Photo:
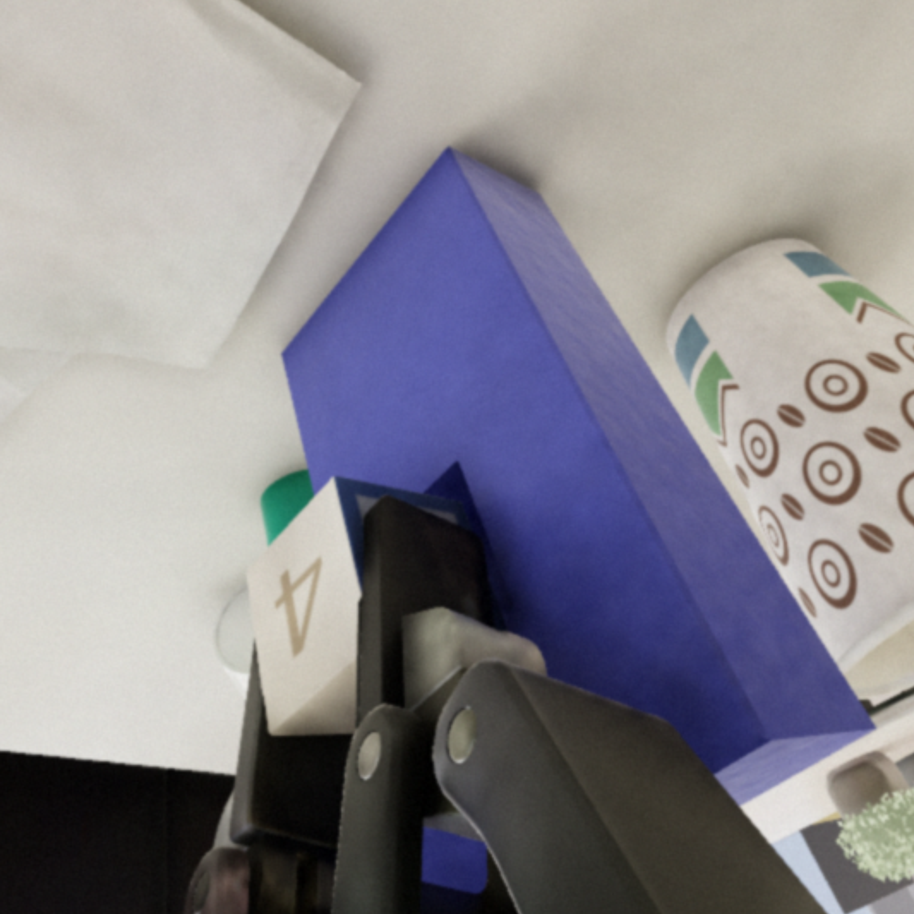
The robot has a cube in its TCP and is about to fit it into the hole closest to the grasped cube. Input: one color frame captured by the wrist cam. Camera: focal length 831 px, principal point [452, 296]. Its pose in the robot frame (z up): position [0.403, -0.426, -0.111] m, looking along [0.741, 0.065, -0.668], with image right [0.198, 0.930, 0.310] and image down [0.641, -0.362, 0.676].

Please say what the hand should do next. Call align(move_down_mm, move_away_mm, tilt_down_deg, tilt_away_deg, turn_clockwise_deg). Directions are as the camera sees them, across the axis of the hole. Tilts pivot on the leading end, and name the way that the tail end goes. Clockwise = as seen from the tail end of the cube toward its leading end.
align(-7.1, 3.1, 2, -1, 1)

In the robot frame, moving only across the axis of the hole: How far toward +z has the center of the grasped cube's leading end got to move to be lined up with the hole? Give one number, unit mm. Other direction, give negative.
-7.7

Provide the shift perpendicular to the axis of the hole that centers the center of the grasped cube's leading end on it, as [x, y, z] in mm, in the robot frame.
[-0.8, 1.0, -7.7]

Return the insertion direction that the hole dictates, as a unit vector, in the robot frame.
[0.78, 0.62, 0.00]

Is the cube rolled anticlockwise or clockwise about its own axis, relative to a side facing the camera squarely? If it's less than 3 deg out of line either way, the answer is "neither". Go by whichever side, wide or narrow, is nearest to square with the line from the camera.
Anticlockwise

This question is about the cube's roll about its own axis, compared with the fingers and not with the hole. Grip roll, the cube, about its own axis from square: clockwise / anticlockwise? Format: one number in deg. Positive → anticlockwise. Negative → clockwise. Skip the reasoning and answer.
0
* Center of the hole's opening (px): [433, 574]
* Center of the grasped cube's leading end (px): [437, 614]
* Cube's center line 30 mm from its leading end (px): [301, 601]
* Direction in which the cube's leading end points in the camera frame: [0.74, 0.30, 0.60]
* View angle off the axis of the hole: 49 deg

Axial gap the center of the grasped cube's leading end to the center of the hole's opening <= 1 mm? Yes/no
Yes
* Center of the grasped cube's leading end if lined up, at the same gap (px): [429, 573]
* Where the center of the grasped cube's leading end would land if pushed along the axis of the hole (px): [441, 614]
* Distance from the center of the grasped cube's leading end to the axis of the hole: 7.8 mm
